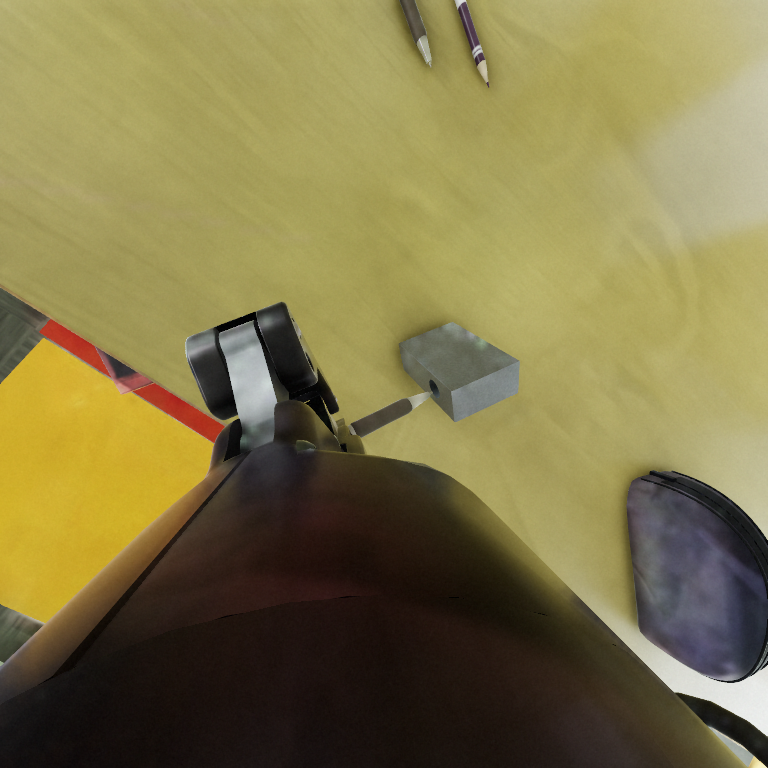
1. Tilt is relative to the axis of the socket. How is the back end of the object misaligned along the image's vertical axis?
Tilted down
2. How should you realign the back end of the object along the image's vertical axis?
Tilt it up
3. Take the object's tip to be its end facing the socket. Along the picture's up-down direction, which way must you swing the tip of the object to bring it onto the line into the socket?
Downward
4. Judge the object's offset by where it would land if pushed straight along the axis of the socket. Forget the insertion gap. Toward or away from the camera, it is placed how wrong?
Too much toward the camera
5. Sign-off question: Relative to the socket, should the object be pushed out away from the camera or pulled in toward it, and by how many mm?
Out away from the camera, 7 mm
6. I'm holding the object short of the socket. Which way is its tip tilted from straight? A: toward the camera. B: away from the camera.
B
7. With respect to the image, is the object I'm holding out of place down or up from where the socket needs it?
down
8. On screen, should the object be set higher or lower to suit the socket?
higher
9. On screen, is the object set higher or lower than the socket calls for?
lower
